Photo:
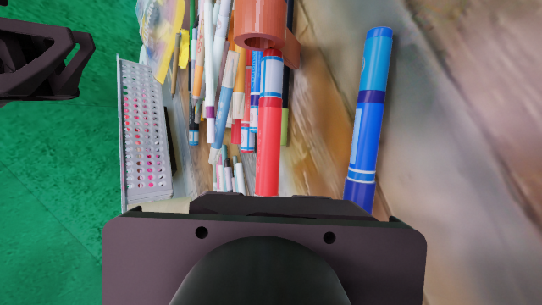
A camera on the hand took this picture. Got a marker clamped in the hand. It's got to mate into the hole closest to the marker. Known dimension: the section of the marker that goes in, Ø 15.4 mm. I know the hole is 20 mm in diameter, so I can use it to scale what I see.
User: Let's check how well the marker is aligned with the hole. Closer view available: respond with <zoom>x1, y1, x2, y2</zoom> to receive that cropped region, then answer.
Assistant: <zoom>220, 20, 330, 130</zoom>
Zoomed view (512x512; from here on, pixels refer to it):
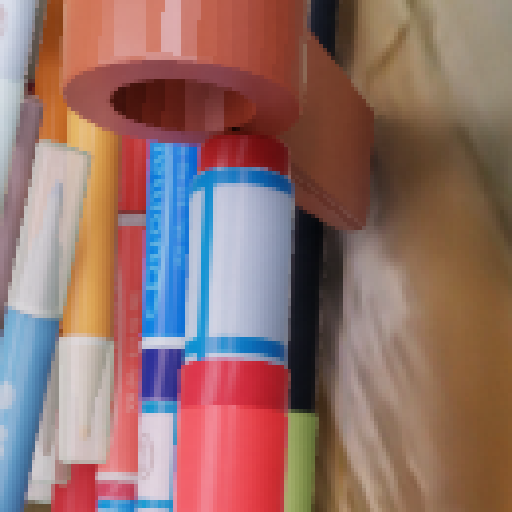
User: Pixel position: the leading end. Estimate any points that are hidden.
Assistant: (244, 146)
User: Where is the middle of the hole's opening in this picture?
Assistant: (183, 107)
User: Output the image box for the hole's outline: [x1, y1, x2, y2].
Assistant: [110, 79, 255, 131]
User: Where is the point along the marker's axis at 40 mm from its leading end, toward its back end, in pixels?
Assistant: (233, 415)
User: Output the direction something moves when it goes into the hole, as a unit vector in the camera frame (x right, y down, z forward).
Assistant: [0.05, -0.99, -0.11]
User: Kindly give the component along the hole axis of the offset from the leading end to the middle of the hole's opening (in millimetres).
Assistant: 0.7 mm
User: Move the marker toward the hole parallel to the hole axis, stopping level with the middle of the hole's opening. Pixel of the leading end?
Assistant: (245, 141)
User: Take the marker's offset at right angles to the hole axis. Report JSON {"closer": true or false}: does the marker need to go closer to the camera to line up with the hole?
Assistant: {"closer": true}
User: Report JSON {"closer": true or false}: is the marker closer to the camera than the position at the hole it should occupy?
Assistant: {"closer": false}
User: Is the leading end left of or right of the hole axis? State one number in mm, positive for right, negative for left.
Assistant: 9.2
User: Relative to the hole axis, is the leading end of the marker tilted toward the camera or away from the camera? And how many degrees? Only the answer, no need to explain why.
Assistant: Away, 4°
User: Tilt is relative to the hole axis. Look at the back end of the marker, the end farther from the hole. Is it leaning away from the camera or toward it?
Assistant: Toward it
